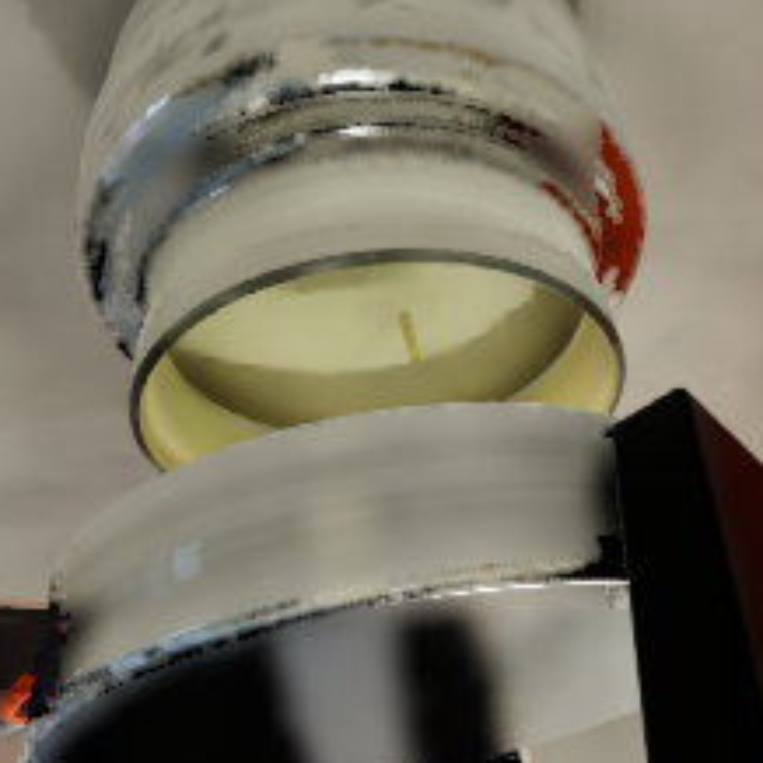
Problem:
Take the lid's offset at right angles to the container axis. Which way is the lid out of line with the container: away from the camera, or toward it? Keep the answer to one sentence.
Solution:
It is out of line toward the camera.

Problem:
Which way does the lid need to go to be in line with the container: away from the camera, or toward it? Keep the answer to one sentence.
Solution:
It needs to go away from the camera.

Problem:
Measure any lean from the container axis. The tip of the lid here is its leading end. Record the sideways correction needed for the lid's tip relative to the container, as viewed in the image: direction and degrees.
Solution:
Right, 2°
